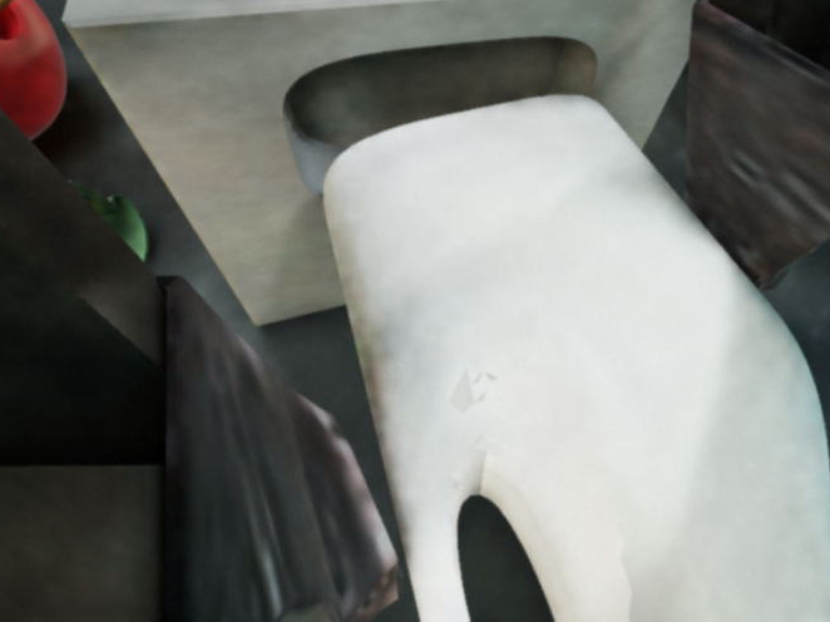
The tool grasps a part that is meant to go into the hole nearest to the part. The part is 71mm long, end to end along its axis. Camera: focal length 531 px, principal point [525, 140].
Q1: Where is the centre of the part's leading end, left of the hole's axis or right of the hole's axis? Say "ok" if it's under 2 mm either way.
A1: ok
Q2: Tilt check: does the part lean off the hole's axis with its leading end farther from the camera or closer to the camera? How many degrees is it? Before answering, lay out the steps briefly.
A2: If it were straight, the part would be seen about 57° from end-on
It's seen about 51° from end-on
Its tail end leans 57 - 51 = 6° closer to the camera, so its leading end points farther from the camera
Answer: 6 deg farther
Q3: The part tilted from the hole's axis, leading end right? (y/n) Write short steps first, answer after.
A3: Leading end at [472, 178]
50 mm back along its center line: [673, 575]
If it were straight, that would be at [612, 603]
The difference has a component of 63.9 px right
At about 11.11 px/mm, that's 63.9 / 11.11 = 5.8 mm
Its tail end leans asin(5.8 / 50) = 7° that way, so its leading end points left
Answer: No
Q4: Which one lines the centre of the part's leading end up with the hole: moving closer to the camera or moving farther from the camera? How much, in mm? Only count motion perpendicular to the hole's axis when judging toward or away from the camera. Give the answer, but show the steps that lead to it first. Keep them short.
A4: Leading end at [472, 178], hole at [452, 126]
Gap along the axis ≈ 6.3 mm
Pushed straight in, it lands at [461, 146]
Its miss has a component of 21.7 px farther from the camera
Scale that way ≈ 4.07 px/mm
Offset = 21.7 / 4.07 = 5.3 mm
Answer: 5.3 mm closer
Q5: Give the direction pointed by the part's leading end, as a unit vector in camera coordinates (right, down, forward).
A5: [-0.41, -0.64, 0.64]
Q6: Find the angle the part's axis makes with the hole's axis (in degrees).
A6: 10
